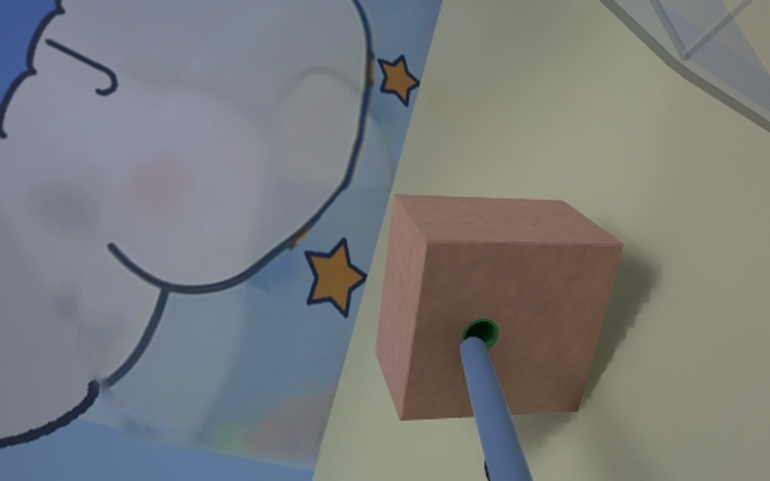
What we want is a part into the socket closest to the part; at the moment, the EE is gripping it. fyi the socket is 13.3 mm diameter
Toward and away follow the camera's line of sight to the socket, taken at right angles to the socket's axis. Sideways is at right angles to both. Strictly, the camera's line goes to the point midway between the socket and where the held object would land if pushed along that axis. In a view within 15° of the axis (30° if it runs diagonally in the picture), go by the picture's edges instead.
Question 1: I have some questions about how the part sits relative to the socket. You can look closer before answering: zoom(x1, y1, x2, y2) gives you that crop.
zoom(390, 270, 550, 430)
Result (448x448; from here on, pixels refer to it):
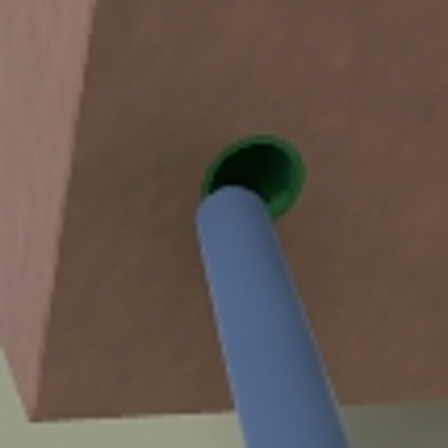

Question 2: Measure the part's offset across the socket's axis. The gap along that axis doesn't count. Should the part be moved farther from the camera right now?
Yes

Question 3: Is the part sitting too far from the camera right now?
No

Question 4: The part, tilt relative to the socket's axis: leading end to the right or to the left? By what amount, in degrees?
right, 9.0 degrees

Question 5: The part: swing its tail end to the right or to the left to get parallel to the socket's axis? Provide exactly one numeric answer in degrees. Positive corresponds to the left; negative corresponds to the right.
-9.0

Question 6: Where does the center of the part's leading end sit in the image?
(229, 210)

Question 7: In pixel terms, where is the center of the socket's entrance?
(253, 183)

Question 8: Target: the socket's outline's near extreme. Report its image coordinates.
(233, 151)

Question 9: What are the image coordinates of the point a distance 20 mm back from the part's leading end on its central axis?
(254, 297)

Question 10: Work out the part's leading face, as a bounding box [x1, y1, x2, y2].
[195, 181, 262, 238]

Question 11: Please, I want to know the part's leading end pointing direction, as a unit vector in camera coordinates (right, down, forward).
[-0.04, -0.41, 0.91]

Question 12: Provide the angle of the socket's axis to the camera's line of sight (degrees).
38.1 degrees

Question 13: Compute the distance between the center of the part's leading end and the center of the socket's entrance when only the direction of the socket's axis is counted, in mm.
10.3 mm

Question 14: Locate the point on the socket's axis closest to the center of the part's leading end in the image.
(278, 221)

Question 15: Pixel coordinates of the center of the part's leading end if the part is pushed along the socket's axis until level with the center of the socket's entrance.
(205, 171)
